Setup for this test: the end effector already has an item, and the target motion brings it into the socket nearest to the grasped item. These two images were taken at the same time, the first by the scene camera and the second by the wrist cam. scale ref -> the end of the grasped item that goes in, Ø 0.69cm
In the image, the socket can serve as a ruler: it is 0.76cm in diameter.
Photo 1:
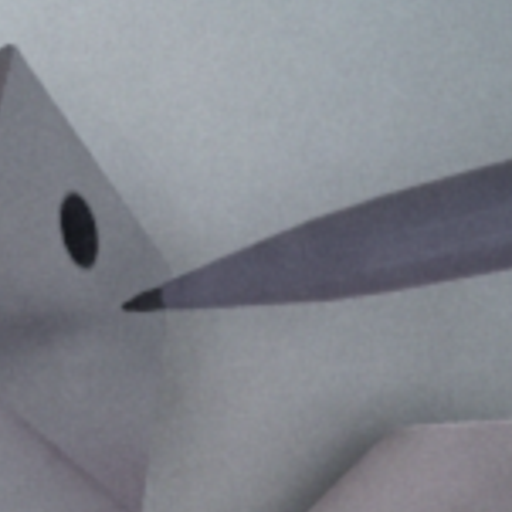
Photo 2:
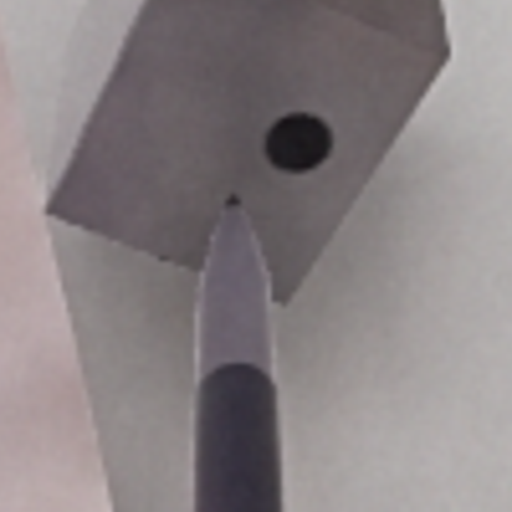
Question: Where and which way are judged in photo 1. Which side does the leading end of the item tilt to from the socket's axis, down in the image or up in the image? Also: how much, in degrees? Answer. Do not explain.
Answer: Down, 1 degree

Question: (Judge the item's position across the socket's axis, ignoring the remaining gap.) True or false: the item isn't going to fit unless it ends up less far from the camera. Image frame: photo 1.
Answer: True

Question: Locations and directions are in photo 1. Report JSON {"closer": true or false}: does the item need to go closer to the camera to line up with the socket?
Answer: {"closer": true}

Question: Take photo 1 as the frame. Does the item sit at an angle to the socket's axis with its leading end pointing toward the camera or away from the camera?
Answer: Away

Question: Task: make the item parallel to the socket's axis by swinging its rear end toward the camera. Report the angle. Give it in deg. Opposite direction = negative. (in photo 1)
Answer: -5

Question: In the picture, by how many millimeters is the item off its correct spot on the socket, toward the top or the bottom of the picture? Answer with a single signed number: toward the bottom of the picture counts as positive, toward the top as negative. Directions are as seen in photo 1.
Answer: +9 mm

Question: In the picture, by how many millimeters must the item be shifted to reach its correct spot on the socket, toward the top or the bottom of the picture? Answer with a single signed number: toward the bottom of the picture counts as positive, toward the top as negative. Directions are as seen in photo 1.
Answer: -9 mm
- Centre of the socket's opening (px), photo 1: (79, 231)
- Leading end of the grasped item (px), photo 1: (123, 307)
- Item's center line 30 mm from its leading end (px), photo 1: (489, 221)
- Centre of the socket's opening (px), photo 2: (298, 143)
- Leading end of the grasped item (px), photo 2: (233, 196)
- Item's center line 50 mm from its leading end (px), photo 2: (234, 448)
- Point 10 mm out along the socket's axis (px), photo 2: (300, 192)
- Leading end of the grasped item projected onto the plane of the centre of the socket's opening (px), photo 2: (233, 190)
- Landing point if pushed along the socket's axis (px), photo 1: (112, 309)
